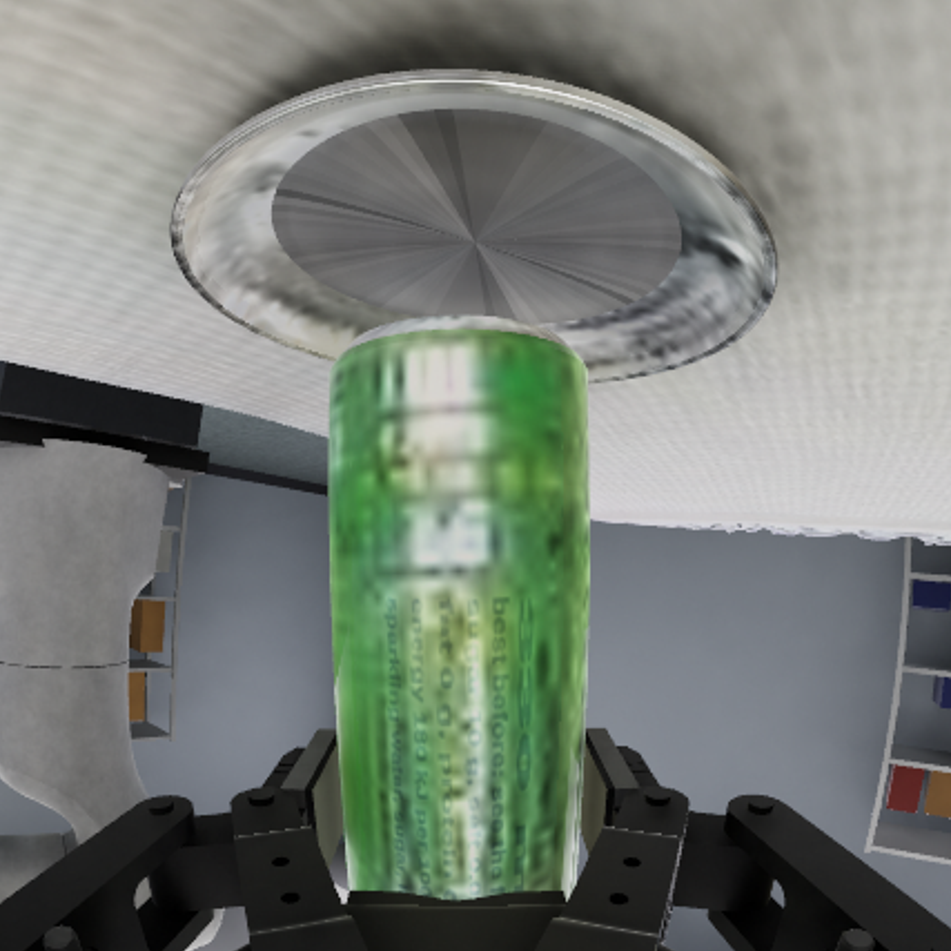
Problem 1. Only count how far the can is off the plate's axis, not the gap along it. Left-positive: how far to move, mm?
-1 mm
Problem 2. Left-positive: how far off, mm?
1 mm
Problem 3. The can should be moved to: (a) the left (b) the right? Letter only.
b
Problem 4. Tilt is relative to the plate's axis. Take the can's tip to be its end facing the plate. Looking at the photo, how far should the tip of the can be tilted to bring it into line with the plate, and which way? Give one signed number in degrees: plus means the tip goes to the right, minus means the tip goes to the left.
5°
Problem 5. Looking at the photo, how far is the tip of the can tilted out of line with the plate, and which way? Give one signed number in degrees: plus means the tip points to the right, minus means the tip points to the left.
-5°
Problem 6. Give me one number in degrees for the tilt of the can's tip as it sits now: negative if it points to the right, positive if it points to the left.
+5°
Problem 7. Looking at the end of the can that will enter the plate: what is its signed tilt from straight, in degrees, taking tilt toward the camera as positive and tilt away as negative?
6°
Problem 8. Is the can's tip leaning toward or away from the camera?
It's leaning toward the camera.
